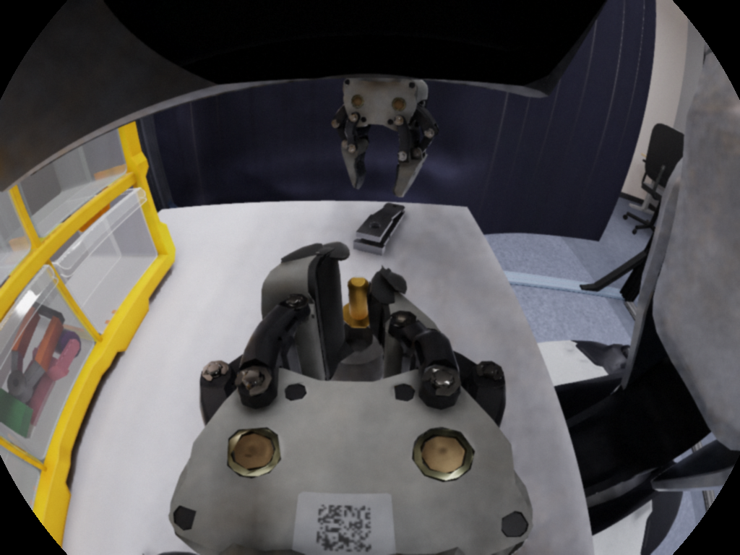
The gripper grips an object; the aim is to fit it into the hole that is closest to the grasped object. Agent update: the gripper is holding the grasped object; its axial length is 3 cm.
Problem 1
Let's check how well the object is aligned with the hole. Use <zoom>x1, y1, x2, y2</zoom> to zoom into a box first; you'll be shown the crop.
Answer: <zoom>300, 230, 450, 380</zoom>
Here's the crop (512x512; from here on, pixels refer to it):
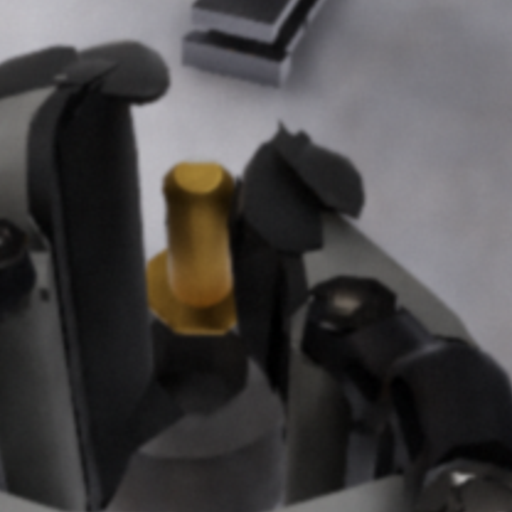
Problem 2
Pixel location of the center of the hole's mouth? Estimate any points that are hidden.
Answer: (186, 362)
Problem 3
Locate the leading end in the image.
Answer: (201, 288)
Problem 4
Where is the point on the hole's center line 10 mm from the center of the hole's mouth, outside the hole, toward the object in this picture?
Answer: (185, 327)
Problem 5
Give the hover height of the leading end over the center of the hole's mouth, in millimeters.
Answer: 20
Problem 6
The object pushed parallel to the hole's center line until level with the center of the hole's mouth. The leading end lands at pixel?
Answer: (200, 361)
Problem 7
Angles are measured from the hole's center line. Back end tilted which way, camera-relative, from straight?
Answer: Toward the camera.
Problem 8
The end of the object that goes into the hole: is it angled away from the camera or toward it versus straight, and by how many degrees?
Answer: Away from the camera, 10°
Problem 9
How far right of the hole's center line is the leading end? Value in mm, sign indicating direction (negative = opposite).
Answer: 3
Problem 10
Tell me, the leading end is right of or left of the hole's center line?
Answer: Right
